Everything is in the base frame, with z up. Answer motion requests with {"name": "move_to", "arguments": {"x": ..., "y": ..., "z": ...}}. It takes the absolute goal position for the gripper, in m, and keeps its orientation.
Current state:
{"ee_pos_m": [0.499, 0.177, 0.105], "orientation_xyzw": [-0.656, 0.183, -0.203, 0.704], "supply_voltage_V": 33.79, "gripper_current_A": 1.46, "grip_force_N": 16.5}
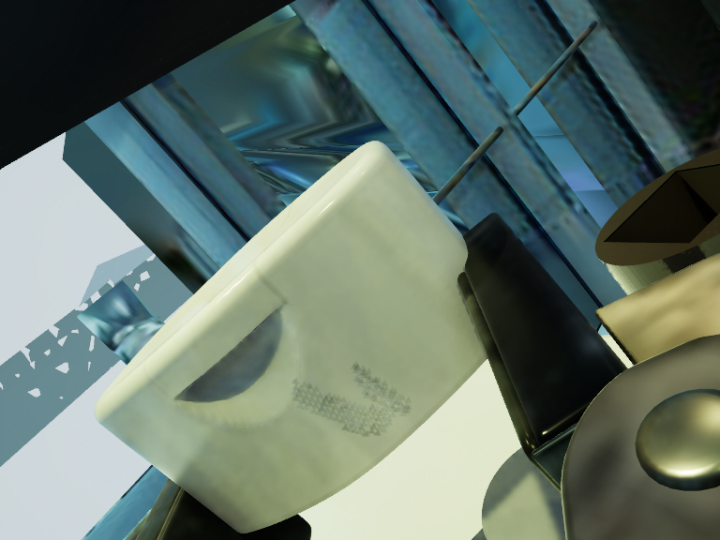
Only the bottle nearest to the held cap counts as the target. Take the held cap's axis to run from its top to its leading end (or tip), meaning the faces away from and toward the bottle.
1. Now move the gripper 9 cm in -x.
{"name": "move_to", "arguments": {"x": 0.409, "y": 0.177, "z": 0.105}}
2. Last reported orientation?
[-0.656, 0.183, -0.203, 0.704]
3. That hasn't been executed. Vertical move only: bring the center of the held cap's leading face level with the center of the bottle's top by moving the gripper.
{"name": "move_to", "arguments": {"x": 0.499, "y": 0.177, "z": 0.083}}
